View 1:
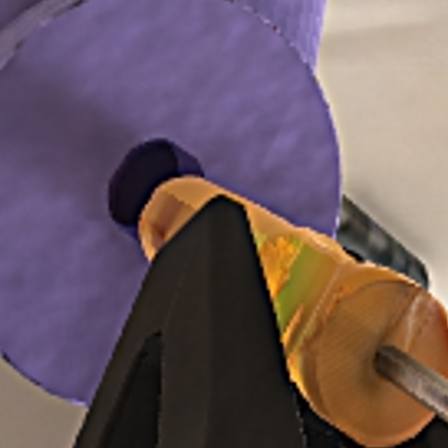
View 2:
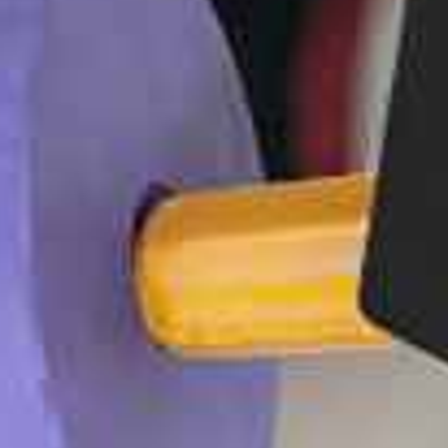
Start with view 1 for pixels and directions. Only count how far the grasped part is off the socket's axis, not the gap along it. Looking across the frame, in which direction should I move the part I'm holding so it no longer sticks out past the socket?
To the left.
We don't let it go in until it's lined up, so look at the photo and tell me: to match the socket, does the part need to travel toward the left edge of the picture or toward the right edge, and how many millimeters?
Toward the left edge, 2.7 mm
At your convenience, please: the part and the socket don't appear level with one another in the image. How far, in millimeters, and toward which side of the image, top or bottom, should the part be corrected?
Toward the top, 3.8 mm
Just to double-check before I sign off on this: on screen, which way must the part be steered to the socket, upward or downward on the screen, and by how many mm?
Upward, 3.8 mm
